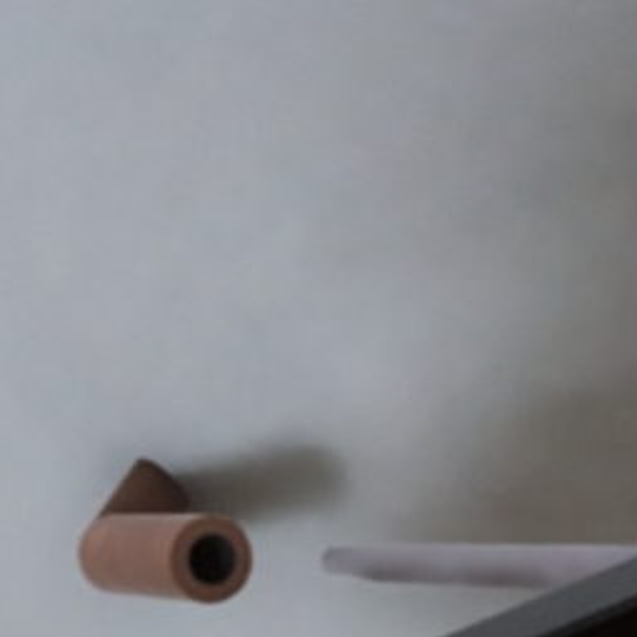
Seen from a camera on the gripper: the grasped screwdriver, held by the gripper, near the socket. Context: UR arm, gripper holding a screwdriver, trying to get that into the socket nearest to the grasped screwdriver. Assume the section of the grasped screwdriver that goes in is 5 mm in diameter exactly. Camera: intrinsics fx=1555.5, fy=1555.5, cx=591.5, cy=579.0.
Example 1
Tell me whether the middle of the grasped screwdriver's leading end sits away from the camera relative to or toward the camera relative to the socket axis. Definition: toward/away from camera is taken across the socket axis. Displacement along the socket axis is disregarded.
toward
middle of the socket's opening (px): (212, 559)
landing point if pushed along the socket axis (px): (190, 554)
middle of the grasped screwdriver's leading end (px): (323, 561)
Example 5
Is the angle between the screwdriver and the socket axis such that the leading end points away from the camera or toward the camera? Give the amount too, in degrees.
0 degrees
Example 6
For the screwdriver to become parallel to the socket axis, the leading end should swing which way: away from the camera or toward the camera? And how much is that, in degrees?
0 degrees
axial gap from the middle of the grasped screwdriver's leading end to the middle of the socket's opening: 43.4 mm
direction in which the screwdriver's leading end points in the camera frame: [-0.63, -0.02, 0.78]
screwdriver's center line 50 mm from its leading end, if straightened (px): (542, 572)
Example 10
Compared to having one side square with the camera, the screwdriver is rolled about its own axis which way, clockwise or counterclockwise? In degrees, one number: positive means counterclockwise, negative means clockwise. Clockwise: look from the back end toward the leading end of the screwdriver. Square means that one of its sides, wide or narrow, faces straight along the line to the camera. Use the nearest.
-3
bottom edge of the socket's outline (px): (210, 585)
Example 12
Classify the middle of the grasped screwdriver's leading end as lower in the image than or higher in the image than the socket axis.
higher
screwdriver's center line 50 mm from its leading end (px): (545, 566)
